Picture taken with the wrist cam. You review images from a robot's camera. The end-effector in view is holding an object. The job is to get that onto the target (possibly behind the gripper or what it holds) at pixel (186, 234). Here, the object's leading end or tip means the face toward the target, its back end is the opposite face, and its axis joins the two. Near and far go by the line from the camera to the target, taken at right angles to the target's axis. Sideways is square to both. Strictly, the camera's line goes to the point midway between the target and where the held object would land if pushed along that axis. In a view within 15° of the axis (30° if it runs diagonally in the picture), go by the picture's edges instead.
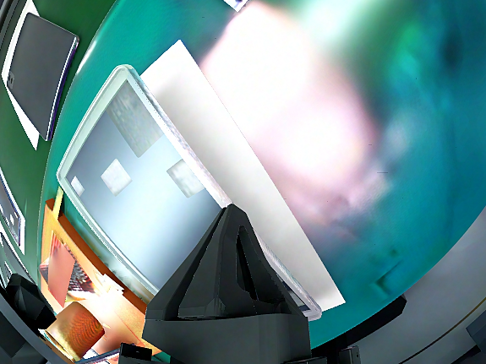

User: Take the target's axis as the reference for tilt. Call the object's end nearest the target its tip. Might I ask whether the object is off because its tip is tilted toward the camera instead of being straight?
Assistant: Yes
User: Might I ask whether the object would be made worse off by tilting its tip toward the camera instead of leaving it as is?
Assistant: Yes
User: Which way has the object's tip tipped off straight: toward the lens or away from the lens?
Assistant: Toward the lens, by 10°.
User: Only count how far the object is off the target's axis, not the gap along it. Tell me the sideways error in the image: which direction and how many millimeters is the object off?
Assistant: Left, 3.0 mm
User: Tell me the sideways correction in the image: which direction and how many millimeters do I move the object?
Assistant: Right, 3.0 mm
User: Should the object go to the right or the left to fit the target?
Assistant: It should go to the right.
